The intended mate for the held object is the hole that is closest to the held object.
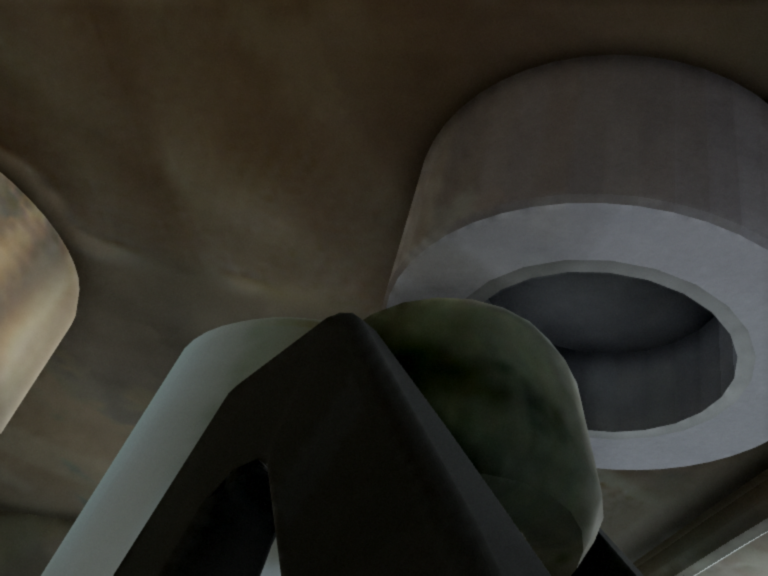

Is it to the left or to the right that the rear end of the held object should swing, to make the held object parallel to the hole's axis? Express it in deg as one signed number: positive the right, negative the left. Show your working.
Leading end at (440, 388)
10 mm back along its center line: (446, 477)
If it were straight, that would be at (419, 486)
The difference has a component of 26.0 px to the right
At about 12.07 px/mm, that's 26.0 / 12.07 = 2.2 mm
Its rear end leans asin(2.2 / 10) = 13° that way, so its leading end points to the left
Answer: -13

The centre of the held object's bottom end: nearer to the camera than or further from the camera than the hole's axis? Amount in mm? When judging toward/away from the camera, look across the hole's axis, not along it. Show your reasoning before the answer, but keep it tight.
Leading end at (440, 388), hole at (593, 360)
Gap along the axis ≈ 6.7 mm
Pushed straight in, it lands at (453, 331)
Its miss has a component of 7.7 px nearer to the camera
Scale that way ≈ 6.26 px/mm
Offset = 7.7 / 6.26 = 1.2 mm
Answer: Nearer, 1.2 mm

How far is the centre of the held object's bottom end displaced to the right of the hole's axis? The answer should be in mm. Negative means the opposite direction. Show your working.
Leading end at (440, 388), hole at (593, 360)
Gap along the axis ≈ 6.7 mm
Pushed straight in, it lands at (453, 331)
Its miss has a component of 142.9 px to the left
Scale that way ≈ 10.61 px/mm
Offset = 142.9 / 10.61 = 13.5 mm
Answer: -13.5

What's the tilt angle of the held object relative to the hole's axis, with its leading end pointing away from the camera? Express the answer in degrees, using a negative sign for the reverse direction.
+10
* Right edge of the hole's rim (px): (732, 382)
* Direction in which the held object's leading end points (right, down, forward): [0.01, -0.64, 0.77]
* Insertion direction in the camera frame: [0.22, -0.75, 0.62]
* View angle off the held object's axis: 47°
